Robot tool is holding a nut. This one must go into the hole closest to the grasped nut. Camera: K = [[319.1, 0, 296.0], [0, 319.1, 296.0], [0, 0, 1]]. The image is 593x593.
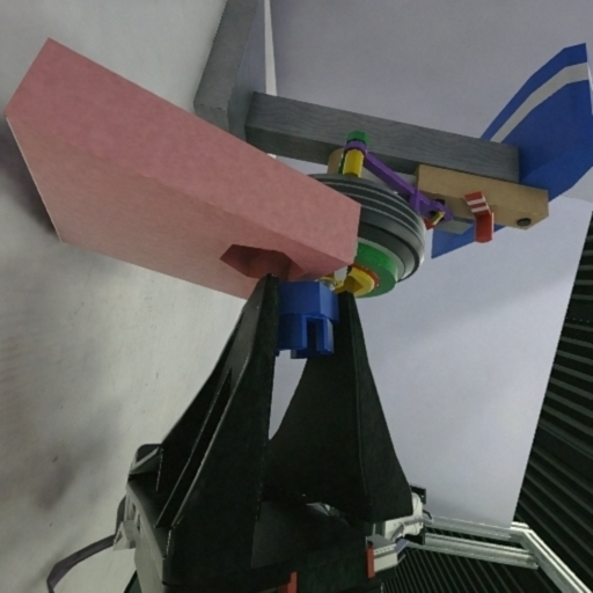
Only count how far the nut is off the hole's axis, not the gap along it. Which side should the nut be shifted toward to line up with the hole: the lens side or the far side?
the lens side
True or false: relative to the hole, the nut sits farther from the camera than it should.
True
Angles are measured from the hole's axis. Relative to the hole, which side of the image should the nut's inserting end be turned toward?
Right
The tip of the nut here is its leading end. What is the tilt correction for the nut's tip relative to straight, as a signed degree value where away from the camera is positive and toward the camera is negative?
-2°
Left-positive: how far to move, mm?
15.7 mm
